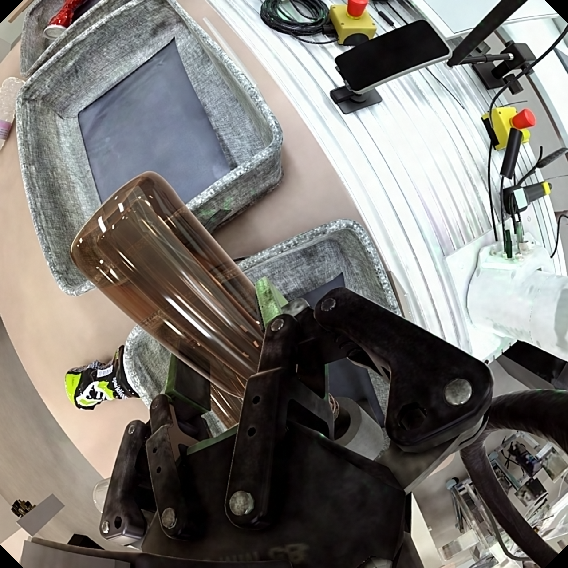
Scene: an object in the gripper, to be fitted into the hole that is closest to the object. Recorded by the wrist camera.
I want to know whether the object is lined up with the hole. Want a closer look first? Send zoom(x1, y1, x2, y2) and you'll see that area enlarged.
zoom(290, 380, 390, 480)
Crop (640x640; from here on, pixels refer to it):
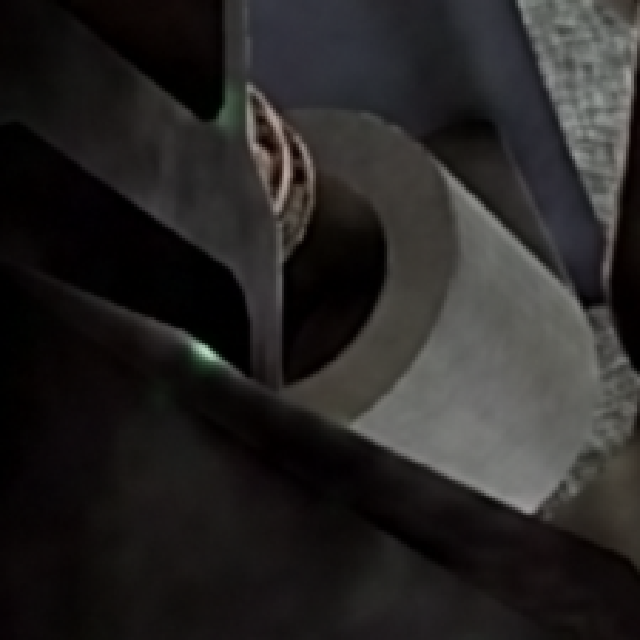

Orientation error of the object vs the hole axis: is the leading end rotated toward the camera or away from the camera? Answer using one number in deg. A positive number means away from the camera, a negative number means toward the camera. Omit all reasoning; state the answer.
+6
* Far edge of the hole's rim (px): (198, 220)
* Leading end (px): (222, 207)
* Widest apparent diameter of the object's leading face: 204 px
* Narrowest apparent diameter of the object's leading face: 167 px
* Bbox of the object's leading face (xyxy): [130, 115, 317, 302]
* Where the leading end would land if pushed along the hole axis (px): (287, 258)
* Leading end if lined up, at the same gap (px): (205, 228)
